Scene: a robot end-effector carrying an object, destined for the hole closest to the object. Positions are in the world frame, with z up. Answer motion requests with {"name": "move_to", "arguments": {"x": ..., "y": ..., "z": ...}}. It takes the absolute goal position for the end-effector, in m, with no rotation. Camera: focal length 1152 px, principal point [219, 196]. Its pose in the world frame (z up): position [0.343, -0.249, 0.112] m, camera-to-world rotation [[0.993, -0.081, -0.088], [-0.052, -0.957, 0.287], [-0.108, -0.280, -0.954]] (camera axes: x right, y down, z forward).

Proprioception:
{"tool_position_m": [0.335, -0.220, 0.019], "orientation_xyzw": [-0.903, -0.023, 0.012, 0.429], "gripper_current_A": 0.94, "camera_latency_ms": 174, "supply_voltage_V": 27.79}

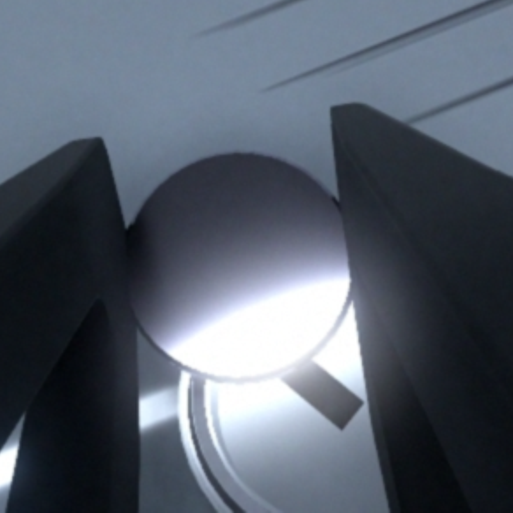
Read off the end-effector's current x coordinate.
0.335 m
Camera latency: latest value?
174 ms
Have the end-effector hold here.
{"name": "move_to", "arguments": {"x": 0.335, "y": -0.220, "z": 0.019}}
